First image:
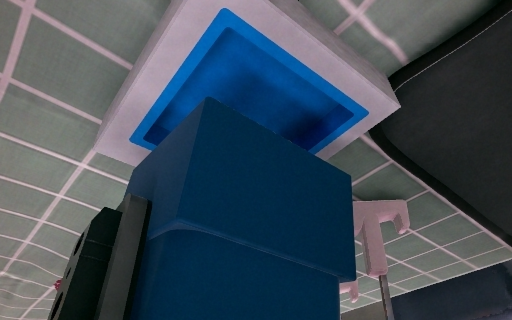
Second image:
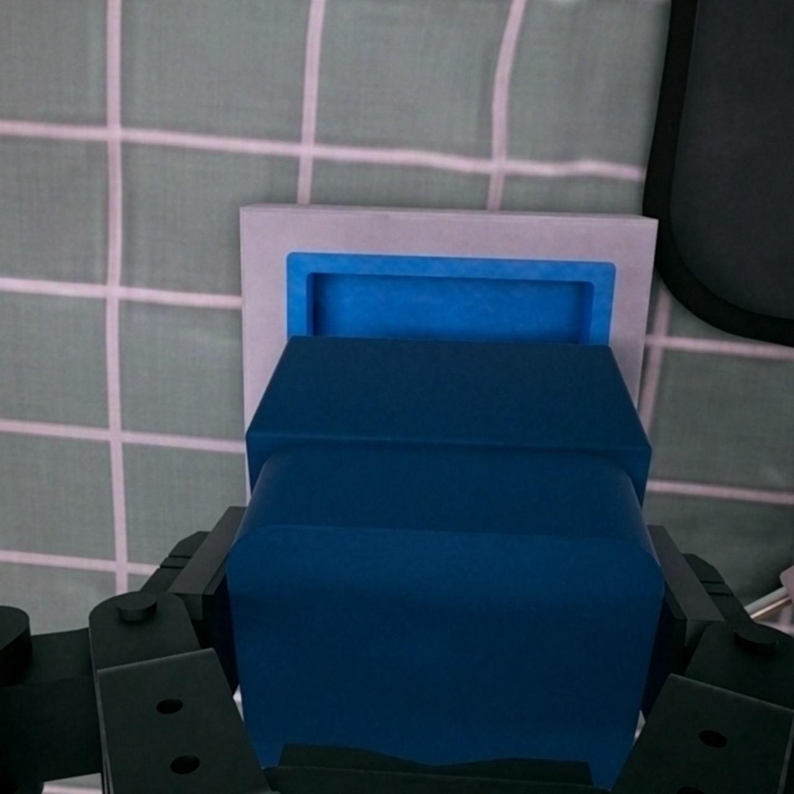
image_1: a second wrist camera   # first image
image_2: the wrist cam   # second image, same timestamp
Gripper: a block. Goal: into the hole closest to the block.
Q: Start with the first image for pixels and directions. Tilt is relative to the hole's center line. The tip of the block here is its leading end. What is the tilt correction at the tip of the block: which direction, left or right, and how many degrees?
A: Left, 8.4°
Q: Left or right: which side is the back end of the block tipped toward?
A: Left
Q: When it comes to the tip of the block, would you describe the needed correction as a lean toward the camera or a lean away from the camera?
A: Away
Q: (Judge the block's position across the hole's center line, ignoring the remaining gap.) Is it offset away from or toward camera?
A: Away
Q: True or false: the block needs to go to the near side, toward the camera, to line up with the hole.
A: True
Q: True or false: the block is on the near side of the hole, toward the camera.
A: False
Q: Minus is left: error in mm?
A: -4.6 mm
